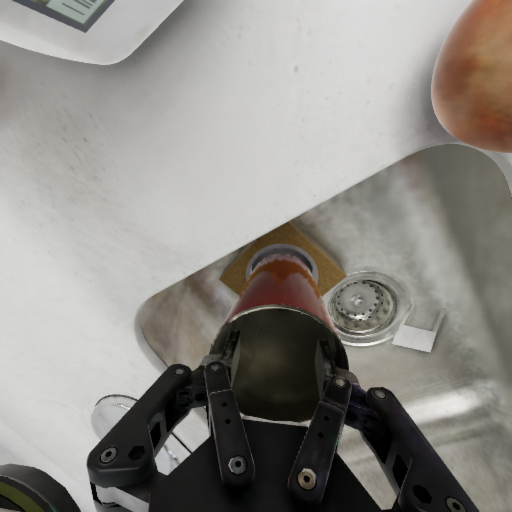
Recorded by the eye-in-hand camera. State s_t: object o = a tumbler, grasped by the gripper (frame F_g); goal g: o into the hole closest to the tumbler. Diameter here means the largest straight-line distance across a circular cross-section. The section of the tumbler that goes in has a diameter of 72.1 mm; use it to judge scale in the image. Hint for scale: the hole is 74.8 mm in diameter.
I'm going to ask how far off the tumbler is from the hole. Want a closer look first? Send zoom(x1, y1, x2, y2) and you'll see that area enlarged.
zoom(170, 190, 400, 420)
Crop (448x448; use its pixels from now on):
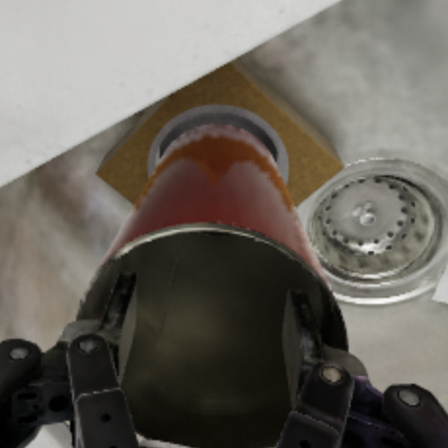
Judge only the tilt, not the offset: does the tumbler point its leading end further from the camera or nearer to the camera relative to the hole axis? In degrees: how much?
further, 5.7°
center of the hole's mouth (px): x=217, y=170
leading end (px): x=217, y=181
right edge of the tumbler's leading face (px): x=277, y=183
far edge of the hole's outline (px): x=215, y=224
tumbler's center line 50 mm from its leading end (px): x=214, y=220
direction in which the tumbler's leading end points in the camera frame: [0.11, -0.29, 0.95]
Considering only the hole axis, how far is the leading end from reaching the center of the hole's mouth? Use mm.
Can't tell exactly from this far: about 0 to 19 mm. A closer look would help.
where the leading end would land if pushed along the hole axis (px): x=217, y=170
